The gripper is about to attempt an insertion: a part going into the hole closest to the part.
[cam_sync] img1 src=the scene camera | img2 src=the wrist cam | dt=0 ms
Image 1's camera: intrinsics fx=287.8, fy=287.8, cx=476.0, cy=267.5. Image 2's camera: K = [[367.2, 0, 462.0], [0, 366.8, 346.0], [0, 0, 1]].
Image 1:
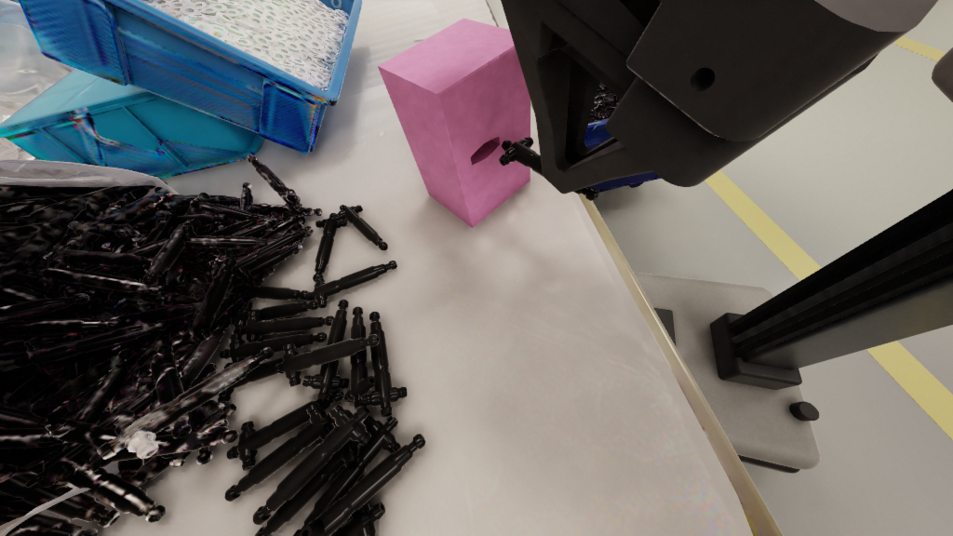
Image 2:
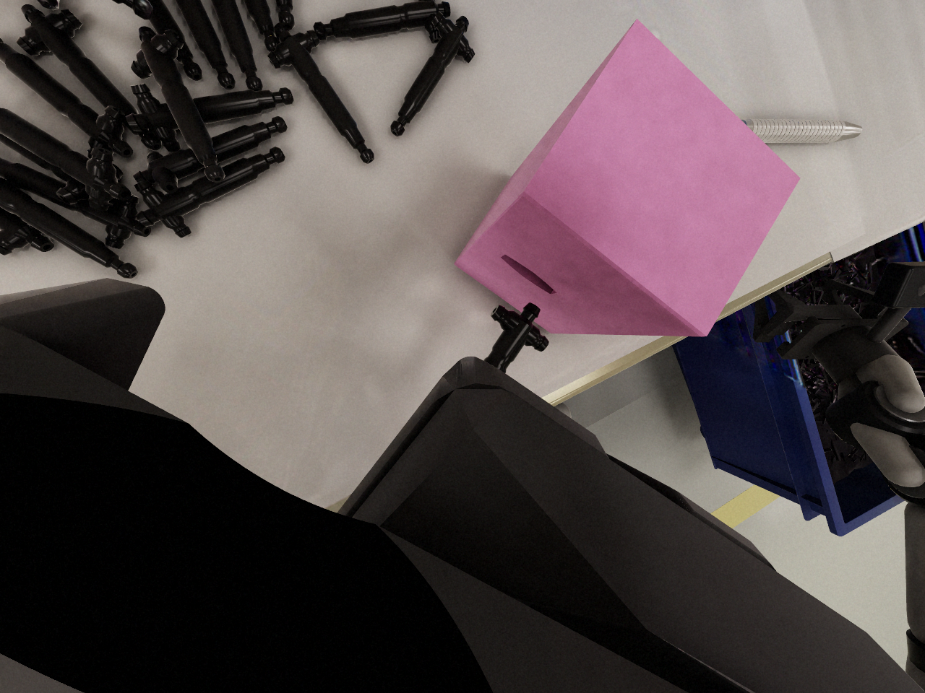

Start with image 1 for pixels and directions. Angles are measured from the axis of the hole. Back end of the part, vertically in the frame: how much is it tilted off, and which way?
2°, down
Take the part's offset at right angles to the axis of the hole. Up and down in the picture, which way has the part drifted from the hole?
Up
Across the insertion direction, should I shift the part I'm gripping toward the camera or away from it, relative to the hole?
I should shift it toward the camera.
